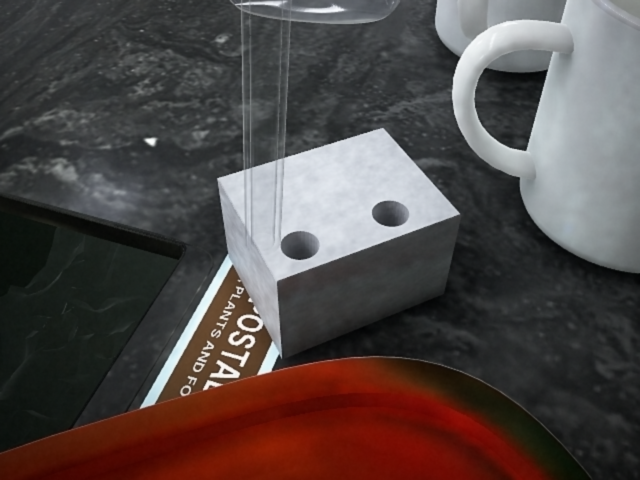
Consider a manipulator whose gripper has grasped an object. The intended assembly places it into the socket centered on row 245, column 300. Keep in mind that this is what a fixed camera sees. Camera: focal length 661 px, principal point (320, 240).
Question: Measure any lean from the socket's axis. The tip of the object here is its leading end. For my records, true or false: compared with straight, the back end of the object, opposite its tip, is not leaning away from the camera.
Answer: True

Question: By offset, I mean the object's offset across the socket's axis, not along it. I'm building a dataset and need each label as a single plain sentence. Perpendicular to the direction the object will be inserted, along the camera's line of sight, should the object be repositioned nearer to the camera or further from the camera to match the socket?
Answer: It should be repositioned further from the camera.

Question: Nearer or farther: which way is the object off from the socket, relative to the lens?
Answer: Nearer

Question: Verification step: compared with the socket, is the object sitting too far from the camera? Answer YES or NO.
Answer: NO

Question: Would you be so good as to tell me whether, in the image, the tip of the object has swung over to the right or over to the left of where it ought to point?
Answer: It has swung 4° over to the left.

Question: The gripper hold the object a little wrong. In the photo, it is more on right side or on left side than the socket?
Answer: Left side

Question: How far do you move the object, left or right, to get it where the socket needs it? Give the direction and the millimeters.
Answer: 10.4 mm right

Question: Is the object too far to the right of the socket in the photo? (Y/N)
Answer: N
